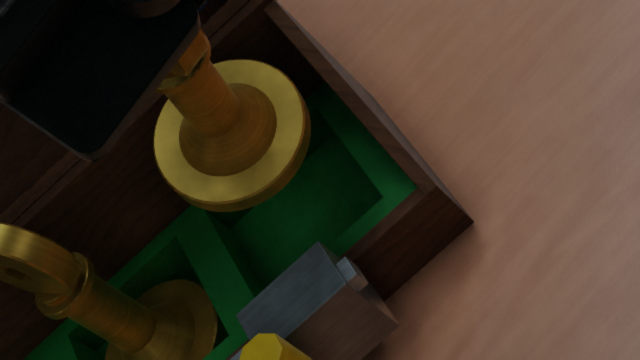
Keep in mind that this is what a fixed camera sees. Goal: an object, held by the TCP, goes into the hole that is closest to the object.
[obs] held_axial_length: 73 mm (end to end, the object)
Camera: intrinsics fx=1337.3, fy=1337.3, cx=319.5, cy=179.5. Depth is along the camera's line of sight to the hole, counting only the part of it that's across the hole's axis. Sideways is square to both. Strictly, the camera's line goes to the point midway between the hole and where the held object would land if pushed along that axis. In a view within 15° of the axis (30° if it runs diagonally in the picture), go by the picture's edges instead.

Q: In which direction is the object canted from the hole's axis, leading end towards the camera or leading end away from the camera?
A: away
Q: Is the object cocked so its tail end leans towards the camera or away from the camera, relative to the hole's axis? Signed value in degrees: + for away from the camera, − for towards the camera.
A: -19.1
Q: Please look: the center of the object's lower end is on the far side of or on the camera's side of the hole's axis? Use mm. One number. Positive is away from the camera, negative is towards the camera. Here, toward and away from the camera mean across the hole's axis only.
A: -1.1
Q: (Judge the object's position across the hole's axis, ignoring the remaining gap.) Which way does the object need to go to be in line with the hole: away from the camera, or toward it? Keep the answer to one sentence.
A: It needs to go away from the camera.
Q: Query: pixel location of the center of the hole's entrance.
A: [289, 203]
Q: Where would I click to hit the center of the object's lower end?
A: [235, 139]
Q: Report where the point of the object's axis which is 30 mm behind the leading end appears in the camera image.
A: [193, 84]
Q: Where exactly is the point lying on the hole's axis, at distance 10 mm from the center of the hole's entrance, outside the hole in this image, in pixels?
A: [267, 186]
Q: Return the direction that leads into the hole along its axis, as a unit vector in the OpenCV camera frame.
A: [0.55, 0.48, 0.69]
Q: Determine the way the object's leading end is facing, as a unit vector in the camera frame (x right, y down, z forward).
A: [0.27, 0.40, 0.88]
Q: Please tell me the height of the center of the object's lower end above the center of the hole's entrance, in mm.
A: 29.5 mm
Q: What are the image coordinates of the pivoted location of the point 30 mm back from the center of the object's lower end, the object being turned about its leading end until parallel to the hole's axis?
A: [160, 76]
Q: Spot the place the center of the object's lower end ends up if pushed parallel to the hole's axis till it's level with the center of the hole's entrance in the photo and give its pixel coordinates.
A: [300, 194]
